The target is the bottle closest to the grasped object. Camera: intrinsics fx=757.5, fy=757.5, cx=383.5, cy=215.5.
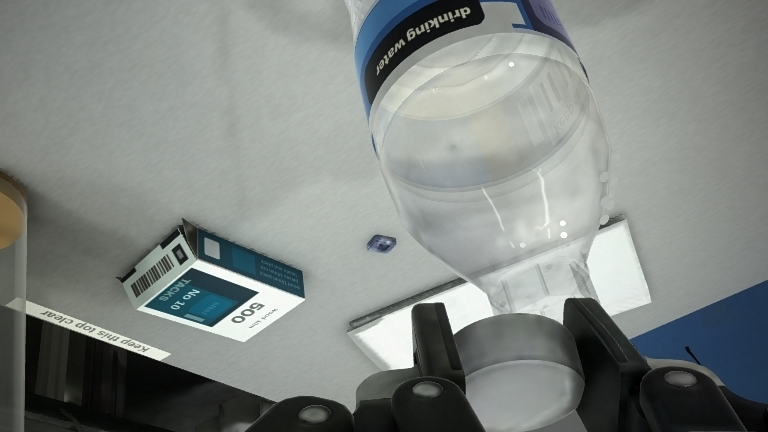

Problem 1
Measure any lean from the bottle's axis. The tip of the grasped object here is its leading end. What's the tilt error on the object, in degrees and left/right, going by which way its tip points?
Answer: 5° right
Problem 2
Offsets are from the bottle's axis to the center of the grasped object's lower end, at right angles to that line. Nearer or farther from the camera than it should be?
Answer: nearer
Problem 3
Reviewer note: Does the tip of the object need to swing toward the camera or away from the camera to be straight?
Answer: The tip needs to swing 9° toward the camera.
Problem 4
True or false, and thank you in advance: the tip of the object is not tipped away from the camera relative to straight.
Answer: False
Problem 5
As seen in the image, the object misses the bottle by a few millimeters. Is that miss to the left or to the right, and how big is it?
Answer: To the left, 11 mm
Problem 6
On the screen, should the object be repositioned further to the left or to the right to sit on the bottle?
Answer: It should be repositioned further to the right.
